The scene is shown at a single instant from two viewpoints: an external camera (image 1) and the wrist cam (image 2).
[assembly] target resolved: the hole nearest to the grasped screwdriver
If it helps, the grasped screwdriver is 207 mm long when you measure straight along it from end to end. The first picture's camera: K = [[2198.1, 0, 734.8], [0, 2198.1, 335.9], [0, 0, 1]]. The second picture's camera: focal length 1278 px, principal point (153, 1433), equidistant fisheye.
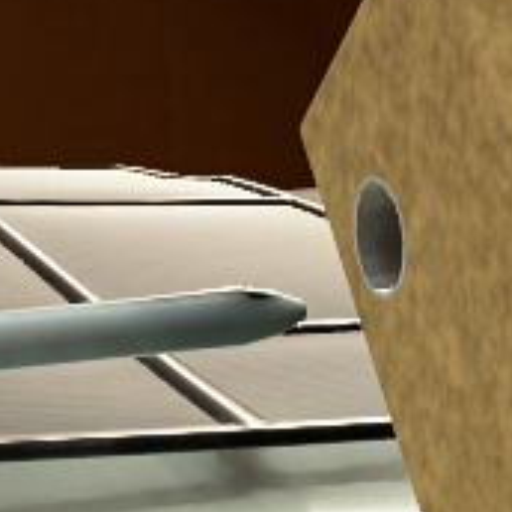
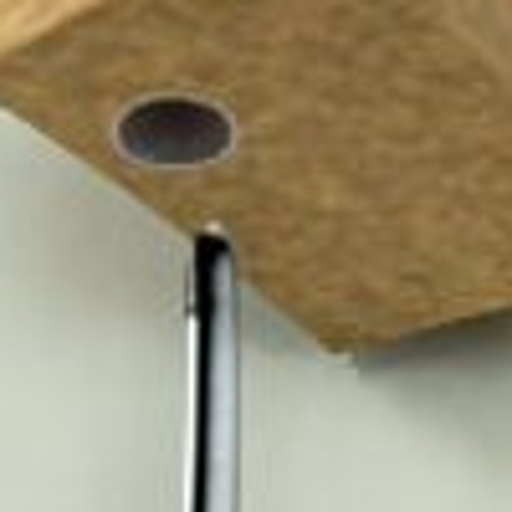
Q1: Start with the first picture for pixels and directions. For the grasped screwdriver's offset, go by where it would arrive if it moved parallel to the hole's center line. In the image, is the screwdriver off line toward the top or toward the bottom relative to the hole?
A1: Toward the bottom

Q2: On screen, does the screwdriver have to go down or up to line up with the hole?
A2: Up

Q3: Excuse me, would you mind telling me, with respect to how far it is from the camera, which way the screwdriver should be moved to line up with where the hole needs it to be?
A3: Farther from the camera
